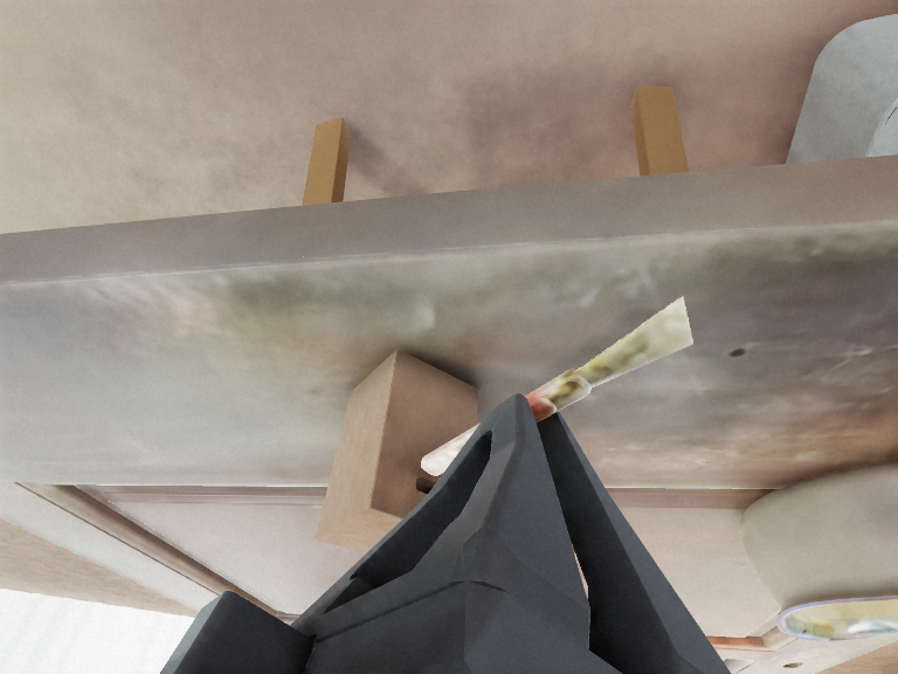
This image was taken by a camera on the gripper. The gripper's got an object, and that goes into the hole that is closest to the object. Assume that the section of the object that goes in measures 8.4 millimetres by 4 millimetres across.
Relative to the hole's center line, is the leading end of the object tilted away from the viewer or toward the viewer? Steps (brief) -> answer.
Leading end at (427, 468)
50 mm back along its center line: (519, 415)
If it were straight, that would be at (521, 412)
The difference has a component of 3.3 px toward the viewer
At about 2.05 px/mm, that's 3.3 / 2.05 = 1.6 mm
Its back end leans asin(1.6 / 50) = 2° that way, so its leading end points away from the viewer
Answer: away
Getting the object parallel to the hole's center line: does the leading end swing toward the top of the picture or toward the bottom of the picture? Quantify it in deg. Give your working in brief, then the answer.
Leading end at (427, 468)
50 mm back along its center line: (519, 415)
If it were straight, that would be at (521, 412)
The difference has a component of 1.6 px toward the bottom of the picture
At about 3.44 px/mm, that's 1.6 / 3.44 = 0.5 mm
Its back end leans asin(0.5 / 50) = 1° that way, so its leading end points toward the top of the picture
Answer: down, 1°
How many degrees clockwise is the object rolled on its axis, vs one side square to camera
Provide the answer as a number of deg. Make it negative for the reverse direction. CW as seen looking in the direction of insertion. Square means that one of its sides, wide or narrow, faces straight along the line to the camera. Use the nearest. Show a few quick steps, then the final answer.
Across its leading end, its midline runs from (419, 462) to (434, 473)
Square to the camera, that would run from (422, 458) to (432, 477)
So it's rolled about 31° anticlockwise
Answer: -31
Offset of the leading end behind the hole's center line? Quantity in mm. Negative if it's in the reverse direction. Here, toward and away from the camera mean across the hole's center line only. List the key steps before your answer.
Leading end at (427, 468), hole at (427, 486)
Gap along the axis ≈ 8.1 mm
Pushed straight in, it lands at (415, 475)
Its miss has a component of 5.8 px toward the viewer
Scale that way ≈ 2.12 px/mm
Offset = 5.8 / 2.12 = 2.7 mm
Answer: -2.7
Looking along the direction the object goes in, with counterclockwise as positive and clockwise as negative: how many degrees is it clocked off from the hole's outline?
-17°
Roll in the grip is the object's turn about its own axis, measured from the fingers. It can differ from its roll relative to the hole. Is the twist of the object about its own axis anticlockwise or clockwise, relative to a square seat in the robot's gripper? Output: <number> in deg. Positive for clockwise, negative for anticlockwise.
1
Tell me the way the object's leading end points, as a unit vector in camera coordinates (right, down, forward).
[-0.58, 0.49, 0.66]
